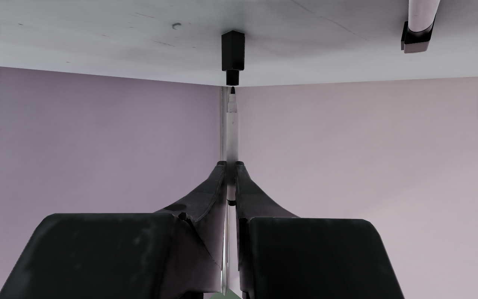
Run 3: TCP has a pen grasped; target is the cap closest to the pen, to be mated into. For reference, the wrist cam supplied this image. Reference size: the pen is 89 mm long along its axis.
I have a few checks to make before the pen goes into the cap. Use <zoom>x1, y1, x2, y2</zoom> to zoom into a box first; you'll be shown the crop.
<zoom>190, 40, 290, 140</zoom>
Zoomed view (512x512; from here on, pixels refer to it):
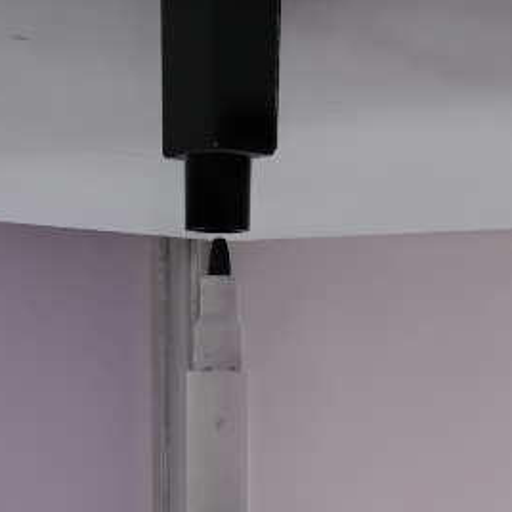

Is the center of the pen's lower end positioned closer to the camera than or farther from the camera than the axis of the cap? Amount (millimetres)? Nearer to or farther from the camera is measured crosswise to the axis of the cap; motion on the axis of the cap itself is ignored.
Unclear from this view: somewhere between 16.0 mm closer and 1.0 mm closer. I'd look again from closer, or from another side.

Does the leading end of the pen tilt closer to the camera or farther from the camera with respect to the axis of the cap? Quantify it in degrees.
5 deg farther

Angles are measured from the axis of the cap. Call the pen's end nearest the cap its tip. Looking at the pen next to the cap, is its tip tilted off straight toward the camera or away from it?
Its tip is tilted off away from the camera.
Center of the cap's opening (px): (217, 230)
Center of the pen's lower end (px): (219, 238)
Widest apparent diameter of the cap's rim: 52 px
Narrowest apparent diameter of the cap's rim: 4 px
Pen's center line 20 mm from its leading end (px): (218, 383)
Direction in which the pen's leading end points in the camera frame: [0.01, -0.99, -0.16]
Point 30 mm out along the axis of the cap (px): (216, 442)
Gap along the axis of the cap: 1.2 mm
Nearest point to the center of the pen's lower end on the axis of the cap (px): (217, 239)
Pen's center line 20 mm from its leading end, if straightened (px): (218, 383)
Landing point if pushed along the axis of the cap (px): (219, 229)
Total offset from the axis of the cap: 3.0 mm
